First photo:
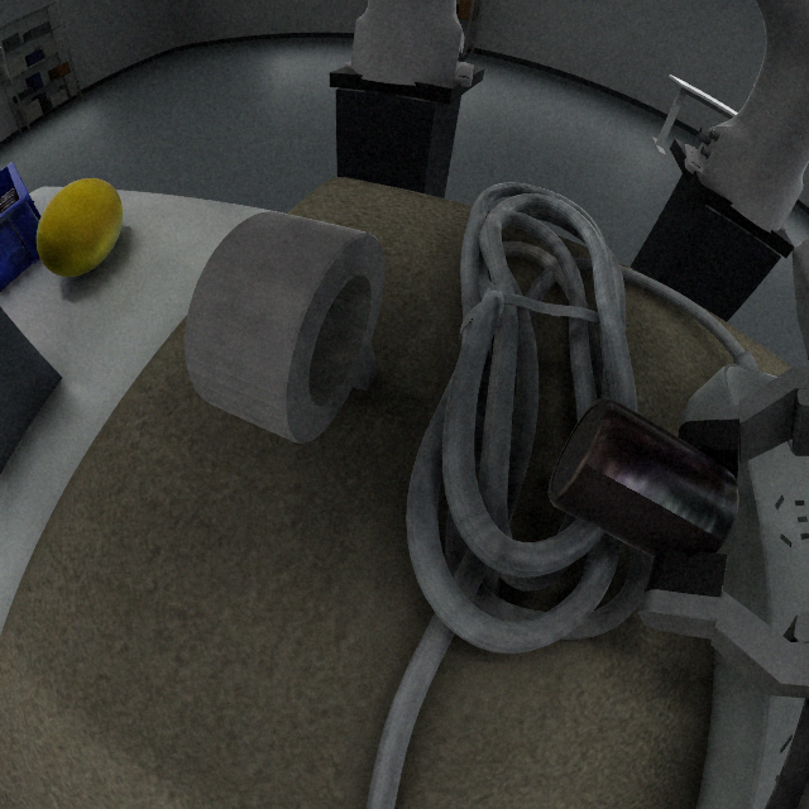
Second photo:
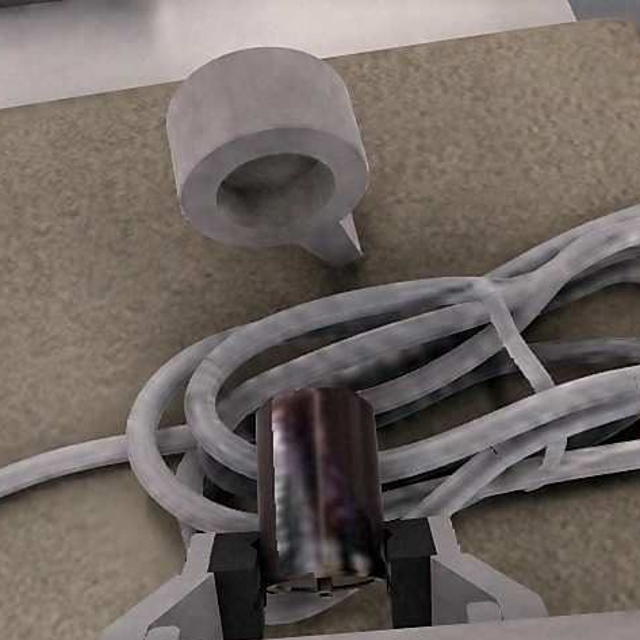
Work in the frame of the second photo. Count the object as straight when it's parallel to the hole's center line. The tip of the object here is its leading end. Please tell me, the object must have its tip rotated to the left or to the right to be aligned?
To the left.

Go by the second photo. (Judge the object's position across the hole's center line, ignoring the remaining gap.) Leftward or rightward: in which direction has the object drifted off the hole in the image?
Leftward

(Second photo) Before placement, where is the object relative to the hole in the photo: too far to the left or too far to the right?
It's too far to the left.

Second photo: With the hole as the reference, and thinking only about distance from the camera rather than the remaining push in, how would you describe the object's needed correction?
Closer to the camera

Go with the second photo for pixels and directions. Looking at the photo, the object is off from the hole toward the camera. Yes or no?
No
